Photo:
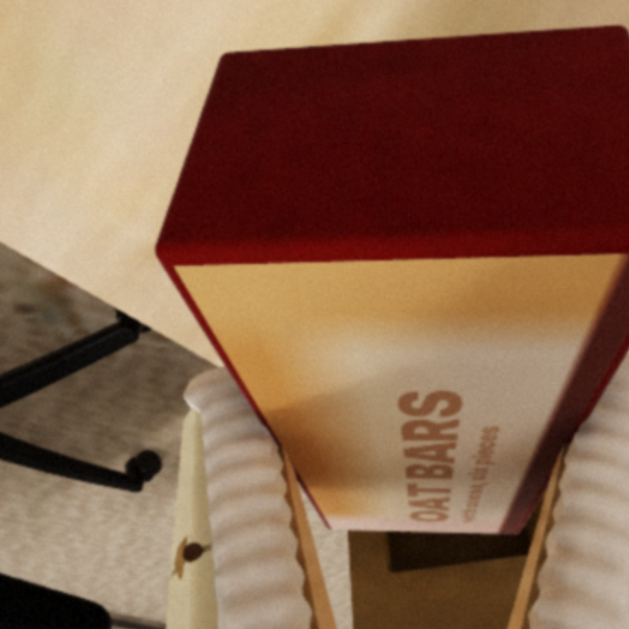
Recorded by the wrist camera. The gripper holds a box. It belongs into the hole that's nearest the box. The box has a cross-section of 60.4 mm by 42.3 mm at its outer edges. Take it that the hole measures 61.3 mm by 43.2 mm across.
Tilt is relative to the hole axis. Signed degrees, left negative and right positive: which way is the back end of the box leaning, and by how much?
+2°
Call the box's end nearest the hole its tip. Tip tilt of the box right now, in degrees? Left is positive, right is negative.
+2°
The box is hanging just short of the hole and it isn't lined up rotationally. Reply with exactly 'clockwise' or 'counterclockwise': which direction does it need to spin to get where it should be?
counterclockwise
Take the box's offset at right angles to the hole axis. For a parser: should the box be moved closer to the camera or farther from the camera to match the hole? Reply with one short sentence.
It should be moved farther from the camera.
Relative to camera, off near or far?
Near
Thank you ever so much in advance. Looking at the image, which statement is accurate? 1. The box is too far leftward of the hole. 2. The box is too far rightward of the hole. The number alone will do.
1
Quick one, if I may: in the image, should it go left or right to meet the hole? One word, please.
right
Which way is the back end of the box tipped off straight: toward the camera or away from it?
The back end is tipped toward the camera.
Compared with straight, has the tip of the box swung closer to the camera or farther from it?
farther
